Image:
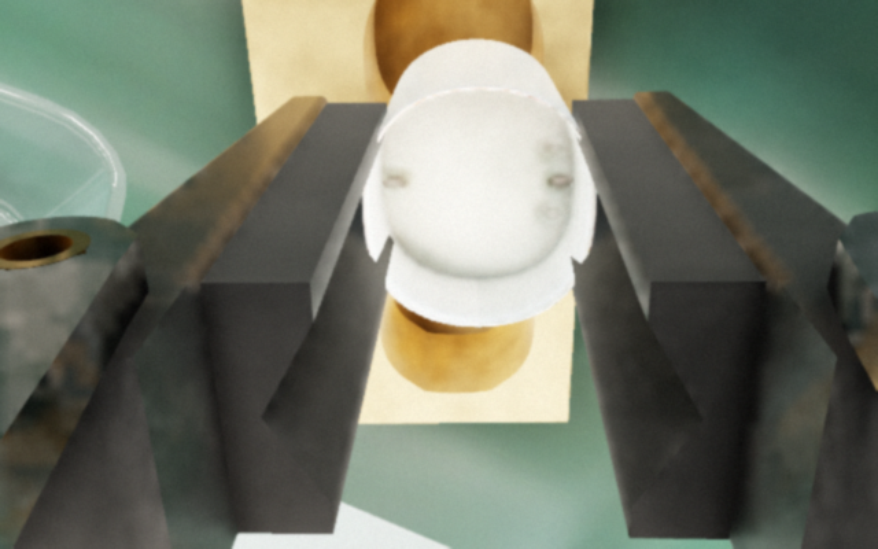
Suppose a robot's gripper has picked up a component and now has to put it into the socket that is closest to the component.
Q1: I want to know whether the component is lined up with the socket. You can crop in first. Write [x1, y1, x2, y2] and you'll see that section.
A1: [220, 0, 620, 400]
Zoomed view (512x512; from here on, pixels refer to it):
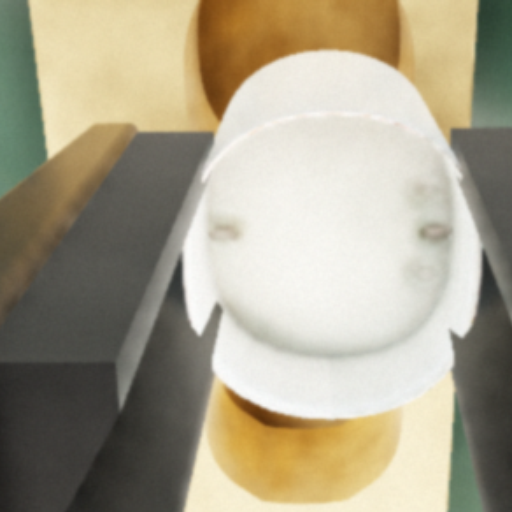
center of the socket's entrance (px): (299, 87)
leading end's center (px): (326, 176)
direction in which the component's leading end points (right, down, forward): [0.02, -0.41, 0.91]
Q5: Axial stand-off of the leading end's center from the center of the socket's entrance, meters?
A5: Unclear from nearly end-on: about 0.000 to 0.010 m. A side view would settle it.
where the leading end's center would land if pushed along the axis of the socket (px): (324, 158)
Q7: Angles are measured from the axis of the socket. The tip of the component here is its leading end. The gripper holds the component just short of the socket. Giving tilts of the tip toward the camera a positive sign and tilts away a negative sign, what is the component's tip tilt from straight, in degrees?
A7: -4°
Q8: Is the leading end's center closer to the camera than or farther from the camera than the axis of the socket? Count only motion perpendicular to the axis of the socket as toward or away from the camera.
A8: farther
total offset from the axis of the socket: 0.010 m
